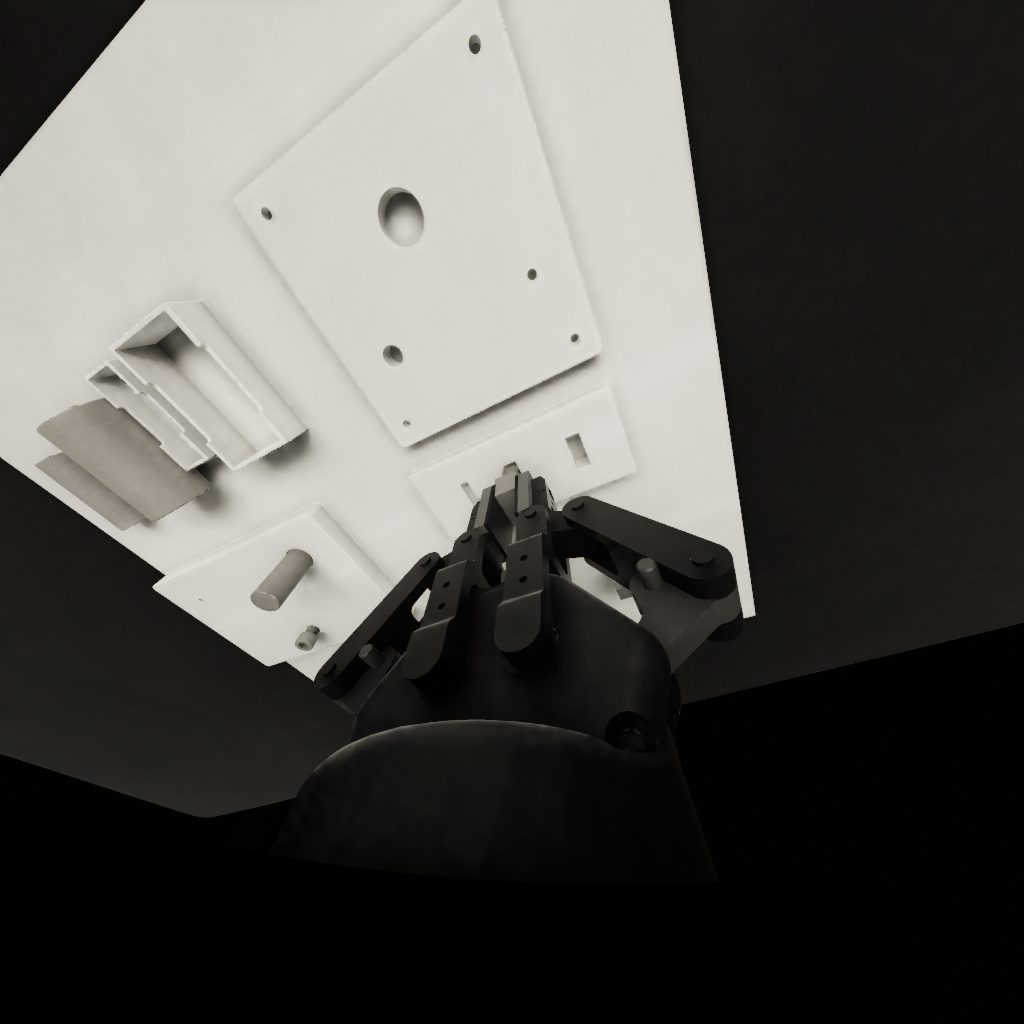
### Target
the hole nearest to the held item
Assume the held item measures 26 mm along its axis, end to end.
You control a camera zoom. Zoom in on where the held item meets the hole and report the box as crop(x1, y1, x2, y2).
crop(470, 410, 570, 510)
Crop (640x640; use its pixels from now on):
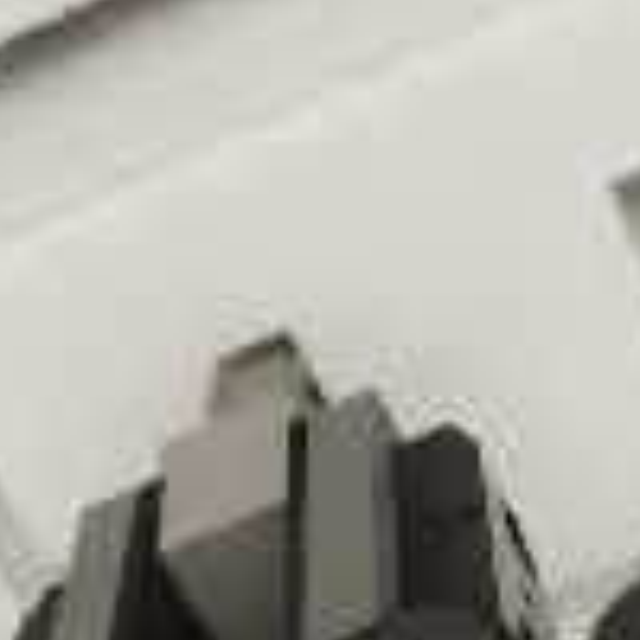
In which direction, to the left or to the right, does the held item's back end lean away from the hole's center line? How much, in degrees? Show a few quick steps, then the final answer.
Leading end at (286, 444)
10 mm back along its center line: (286, 510)
If it were straight, that would be at (283, 502)
The difference has a component of 3.8 px to the right
At about 12.15 px/mm, that's 3.8 / 12.15 = 0.3 mm
Its back end leans asin(0.3 / 10) = 2° that way, so its leading end points to the left
Answer: 2° right
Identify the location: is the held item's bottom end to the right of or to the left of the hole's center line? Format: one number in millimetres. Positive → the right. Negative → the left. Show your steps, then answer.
Leading end at (286, 444), hole at (283, 440)
Gap along the axis ≈ 1.2 mm
Pushed straight in, it lands at (286, 438)
Its miss has a component of 2.6 px to the right
Scale that way ≈ 11.56 px/mm
Offset = 2.6 / 11.56 = 0.2 mm
Answer: 0.2
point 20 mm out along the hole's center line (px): (277, 561)
